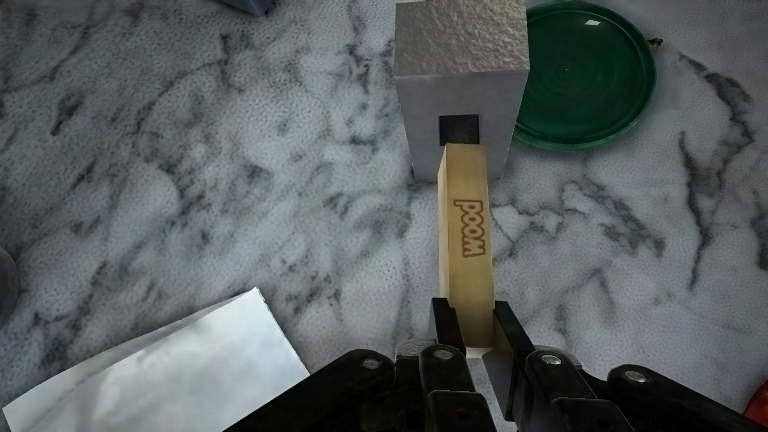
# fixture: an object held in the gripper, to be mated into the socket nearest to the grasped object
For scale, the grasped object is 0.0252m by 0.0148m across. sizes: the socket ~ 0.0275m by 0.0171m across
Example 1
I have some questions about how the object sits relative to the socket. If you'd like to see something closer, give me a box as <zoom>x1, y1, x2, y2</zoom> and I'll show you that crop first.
<zoom>270, 10, 650, 390</zoom>
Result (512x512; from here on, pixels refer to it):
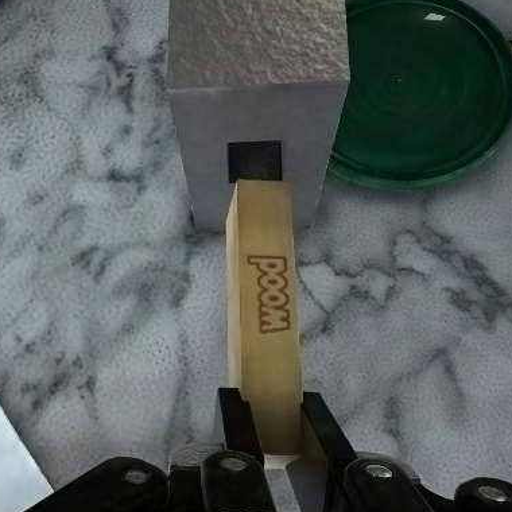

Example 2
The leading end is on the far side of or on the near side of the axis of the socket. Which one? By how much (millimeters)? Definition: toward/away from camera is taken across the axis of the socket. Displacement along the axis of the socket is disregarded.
1 mm to the far side

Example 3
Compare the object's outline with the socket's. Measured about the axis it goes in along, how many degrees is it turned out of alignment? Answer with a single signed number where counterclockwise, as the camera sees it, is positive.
-9 degrees

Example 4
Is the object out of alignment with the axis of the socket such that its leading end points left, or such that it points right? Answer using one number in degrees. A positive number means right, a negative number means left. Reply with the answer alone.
-1

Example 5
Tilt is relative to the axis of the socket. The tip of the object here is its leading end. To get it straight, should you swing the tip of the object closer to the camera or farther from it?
closer

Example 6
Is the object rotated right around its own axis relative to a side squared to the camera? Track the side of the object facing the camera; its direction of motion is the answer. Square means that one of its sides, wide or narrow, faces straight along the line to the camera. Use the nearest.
yes
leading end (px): (255, 202)
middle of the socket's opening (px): (255, 163)
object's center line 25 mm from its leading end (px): (258, 280)
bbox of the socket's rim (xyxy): [225, 140, 287, 183]
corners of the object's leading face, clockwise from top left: (236, 178), (290, 180), (272, 223), (225, 221)
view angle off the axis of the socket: 64 degrees
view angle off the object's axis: 60 degrees
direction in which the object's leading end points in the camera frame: [0.03, -0.92, 0.40]
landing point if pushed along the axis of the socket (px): (255, 164)
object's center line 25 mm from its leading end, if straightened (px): (257, 283)
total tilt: 7 degrees
